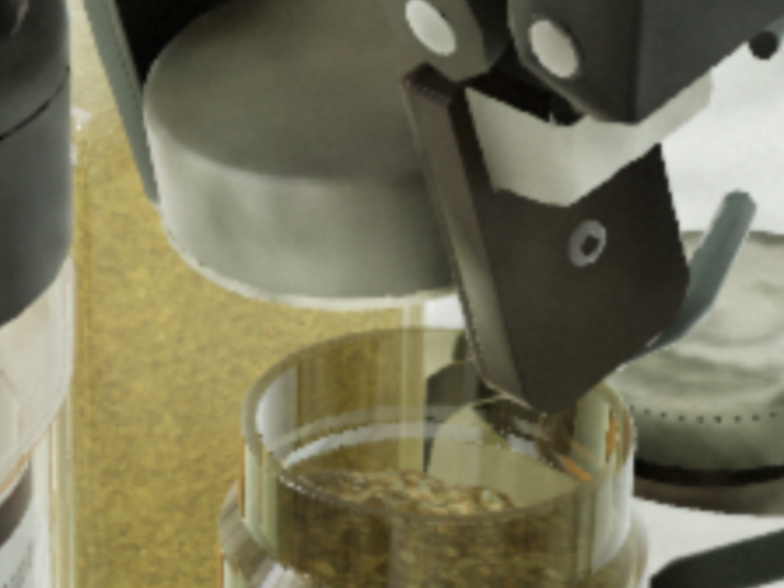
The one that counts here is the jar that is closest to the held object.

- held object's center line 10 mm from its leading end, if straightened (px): (393, 84)
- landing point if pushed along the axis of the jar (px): (385, 409)
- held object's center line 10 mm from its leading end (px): (377, 90)
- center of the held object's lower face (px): (390, 179)
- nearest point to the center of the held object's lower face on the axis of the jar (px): (443, 186)
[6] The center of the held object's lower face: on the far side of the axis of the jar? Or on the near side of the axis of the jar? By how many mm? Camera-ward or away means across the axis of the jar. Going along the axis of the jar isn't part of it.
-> far side, 1.2 mm
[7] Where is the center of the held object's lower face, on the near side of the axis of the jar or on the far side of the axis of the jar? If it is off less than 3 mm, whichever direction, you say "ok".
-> ok
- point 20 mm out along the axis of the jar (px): (442, 235)
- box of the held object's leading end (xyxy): [162, 64, 625, 312]
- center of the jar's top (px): (436, 417)
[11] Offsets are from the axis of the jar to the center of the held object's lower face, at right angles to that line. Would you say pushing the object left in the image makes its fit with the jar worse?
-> Yes
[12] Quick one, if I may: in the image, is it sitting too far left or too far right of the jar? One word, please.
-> left
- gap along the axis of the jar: 25.2 mm
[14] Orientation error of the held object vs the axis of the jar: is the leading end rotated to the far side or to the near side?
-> far side
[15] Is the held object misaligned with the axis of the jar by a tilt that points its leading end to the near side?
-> no
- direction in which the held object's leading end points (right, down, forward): [0.16, 0.89, 0.43]
